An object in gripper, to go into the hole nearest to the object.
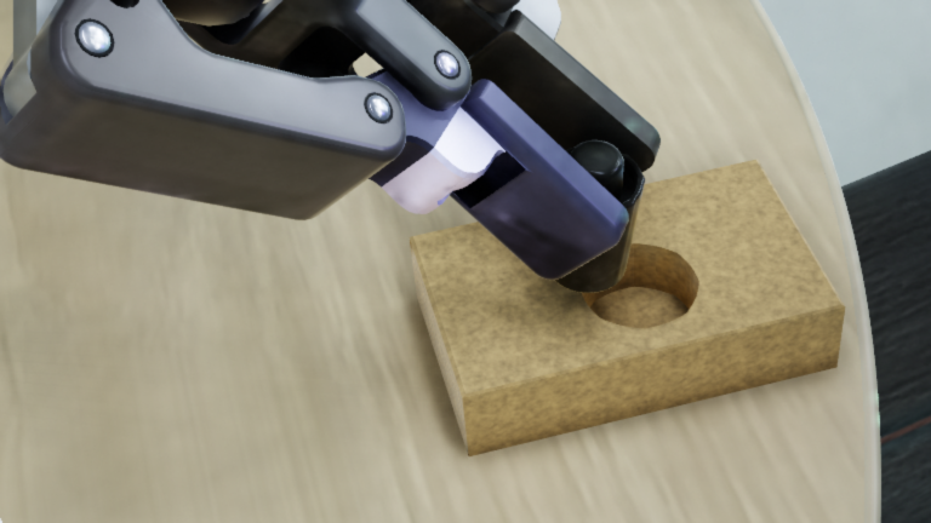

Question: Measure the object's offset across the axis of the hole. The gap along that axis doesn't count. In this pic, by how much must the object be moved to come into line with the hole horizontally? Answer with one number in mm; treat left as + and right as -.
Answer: -10.3 mm
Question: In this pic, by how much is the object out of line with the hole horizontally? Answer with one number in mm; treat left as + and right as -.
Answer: +10.3 mm
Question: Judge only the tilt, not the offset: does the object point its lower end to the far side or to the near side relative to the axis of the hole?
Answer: far side
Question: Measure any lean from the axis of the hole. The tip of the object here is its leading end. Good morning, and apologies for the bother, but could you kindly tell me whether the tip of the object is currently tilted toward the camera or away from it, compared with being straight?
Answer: Away
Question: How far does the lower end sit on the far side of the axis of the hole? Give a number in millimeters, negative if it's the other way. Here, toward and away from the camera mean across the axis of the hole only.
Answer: 0.9
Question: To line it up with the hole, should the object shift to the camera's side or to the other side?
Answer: the camera's side
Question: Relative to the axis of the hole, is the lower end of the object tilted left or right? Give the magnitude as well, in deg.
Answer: 5° left
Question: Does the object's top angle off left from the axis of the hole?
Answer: no
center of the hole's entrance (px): [639, 284]
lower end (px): [585, 263]
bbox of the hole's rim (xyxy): [579, 243, 699, 328]
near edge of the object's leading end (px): [585, 294]
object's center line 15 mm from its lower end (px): [591, 209]
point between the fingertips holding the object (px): [607, 209]
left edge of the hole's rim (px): [579, 285]
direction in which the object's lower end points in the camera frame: [-0.01, 0.68, 0.74]
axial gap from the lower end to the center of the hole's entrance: 5.1 mm
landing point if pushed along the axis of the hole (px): [586, 281]
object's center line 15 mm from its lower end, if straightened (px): [584, 206]
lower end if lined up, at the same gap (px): [639, 266]
